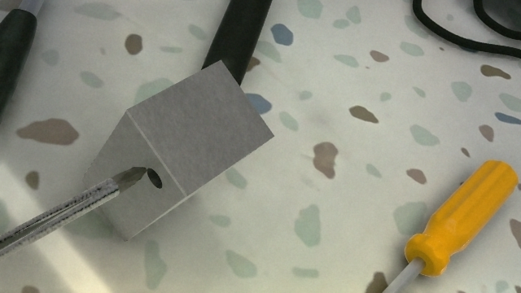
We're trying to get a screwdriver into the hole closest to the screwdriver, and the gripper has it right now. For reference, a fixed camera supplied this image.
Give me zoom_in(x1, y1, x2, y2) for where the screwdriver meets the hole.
zoom_in(50, 100, 210, 260)
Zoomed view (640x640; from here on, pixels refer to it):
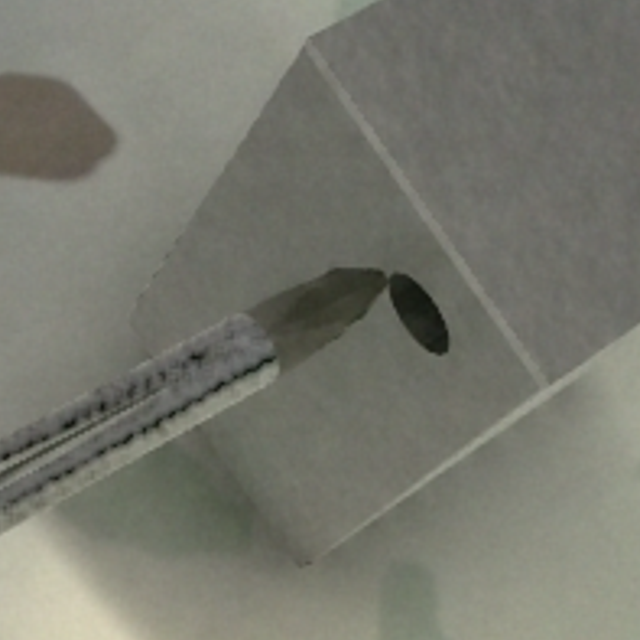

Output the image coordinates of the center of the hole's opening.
(418, 314)

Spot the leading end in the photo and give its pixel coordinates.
(383, 277)

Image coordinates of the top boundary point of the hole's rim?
(392, 273)

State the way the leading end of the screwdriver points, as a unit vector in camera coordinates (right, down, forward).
[0.62, -0.39, 0.68]

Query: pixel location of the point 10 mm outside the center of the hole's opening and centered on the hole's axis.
(298, 391)

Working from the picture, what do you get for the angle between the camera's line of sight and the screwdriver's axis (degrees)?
59

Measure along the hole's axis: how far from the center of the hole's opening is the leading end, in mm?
3.3 mm

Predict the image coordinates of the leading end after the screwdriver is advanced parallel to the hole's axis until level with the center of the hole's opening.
(423, 252)

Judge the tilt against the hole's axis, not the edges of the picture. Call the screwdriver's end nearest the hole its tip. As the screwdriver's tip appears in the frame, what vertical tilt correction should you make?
Tip tilted up

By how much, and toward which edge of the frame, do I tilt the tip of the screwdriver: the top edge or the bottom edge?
3° toward the top edge

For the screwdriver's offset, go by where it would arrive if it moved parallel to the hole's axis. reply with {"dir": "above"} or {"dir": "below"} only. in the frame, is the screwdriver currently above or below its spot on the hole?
{"dir": "above"}

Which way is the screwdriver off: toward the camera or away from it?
Toward the camera, 6.1 mm.

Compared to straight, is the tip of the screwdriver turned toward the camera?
No

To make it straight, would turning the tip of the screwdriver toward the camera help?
Yes
